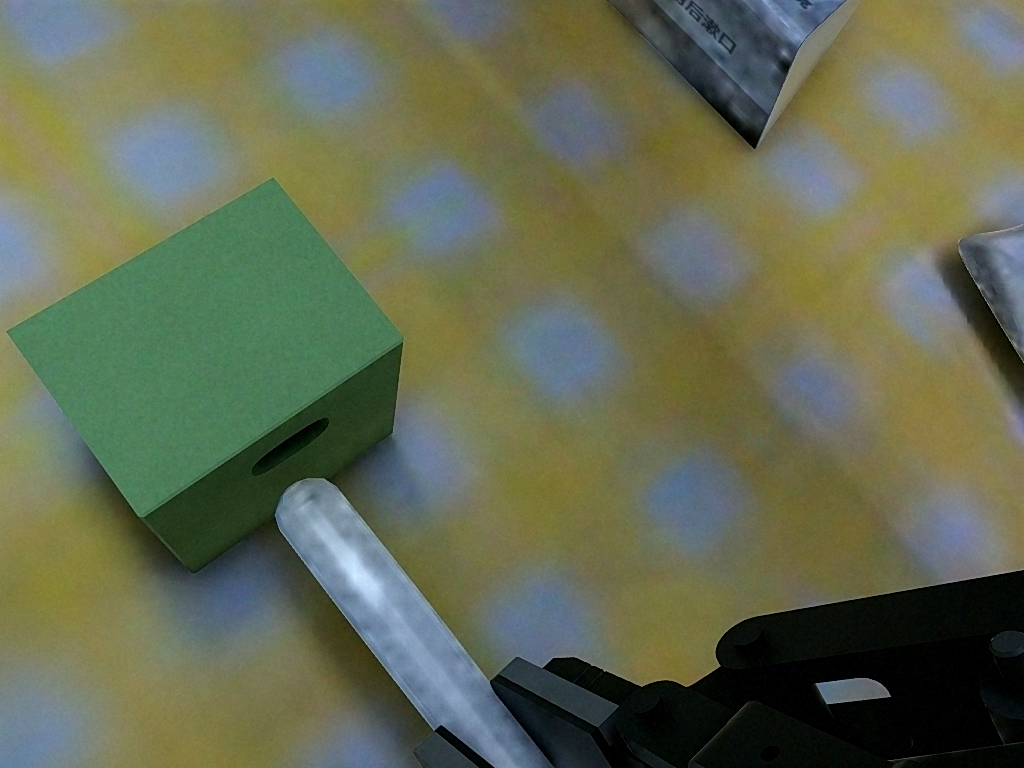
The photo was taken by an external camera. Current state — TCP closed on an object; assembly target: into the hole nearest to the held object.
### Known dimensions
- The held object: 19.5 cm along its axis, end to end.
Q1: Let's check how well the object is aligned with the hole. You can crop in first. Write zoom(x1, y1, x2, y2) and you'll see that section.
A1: zoom(160, 330, 490, 660)
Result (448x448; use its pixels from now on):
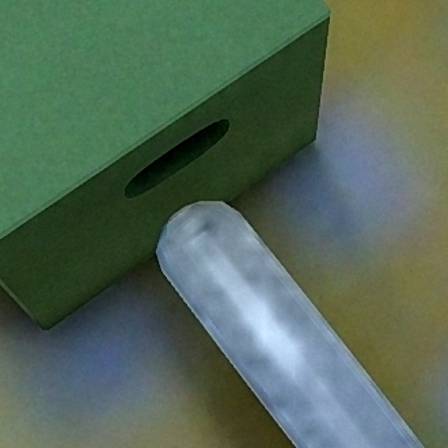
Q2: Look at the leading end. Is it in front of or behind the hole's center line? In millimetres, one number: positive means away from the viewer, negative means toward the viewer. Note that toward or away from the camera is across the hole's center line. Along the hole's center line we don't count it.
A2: -3.5
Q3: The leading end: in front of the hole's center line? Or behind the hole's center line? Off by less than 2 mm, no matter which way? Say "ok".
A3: in front
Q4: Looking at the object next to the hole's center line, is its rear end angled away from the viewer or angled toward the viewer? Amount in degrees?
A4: away, 0.8 degrees
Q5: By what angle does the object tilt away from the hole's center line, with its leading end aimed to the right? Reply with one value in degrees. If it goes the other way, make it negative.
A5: 1.0
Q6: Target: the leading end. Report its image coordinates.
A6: (179, 211)
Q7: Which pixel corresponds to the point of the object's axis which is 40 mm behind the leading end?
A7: (338, 429)
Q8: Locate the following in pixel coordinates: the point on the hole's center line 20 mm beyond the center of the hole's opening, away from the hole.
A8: (255, 260)
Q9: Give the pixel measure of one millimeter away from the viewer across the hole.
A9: 1.8
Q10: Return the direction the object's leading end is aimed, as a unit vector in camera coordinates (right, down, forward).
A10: [-0.61, -0.77, 0.17]
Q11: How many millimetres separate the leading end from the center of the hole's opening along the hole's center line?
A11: 7.7 mm
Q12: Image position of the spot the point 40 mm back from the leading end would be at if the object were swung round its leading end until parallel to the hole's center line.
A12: (342, 426)
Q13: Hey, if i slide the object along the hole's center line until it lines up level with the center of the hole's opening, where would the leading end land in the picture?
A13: (149, 171)
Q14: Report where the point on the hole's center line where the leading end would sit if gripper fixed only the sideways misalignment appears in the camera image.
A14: (207, 197)
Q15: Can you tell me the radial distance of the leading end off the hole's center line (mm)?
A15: 5.8 mm
